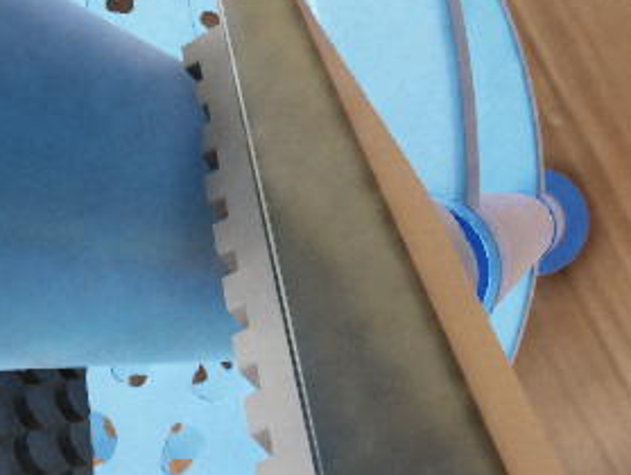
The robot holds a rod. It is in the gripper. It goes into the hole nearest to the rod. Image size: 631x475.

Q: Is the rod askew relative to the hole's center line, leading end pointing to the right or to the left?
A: right

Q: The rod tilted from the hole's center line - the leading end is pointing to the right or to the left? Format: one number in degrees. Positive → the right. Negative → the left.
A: 4

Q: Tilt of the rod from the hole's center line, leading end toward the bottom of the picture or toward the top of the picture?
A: down

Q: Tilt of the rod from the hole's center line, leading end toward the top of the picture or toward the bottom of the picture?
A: down

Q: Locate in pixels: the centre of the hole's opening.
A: (419, 272)

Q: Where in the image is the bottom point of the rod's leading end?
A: (415, 340)

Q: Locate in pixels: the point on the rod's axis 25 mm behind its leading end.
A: (376, 267)

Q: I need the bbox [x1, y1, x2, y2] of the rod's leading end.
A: [356, 214, 479, 340]

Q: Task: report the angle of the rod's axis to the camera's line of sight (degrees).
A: 12

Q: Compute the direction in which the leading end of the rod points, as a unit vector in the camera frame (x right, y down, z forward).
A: [0.25, 0.05, 0.97]

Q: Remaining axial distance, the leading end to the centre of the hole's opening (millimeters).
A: Can't tell exactly from nearly end-on: roughly 0 to 20 mm. A side view would settle it.

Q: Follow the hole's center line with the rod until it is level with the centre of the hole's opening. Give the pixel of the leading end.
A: (420, 275)

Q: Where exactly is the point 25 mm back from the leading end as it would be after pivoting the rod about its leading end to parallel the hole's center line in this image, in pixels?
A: (390, 289)
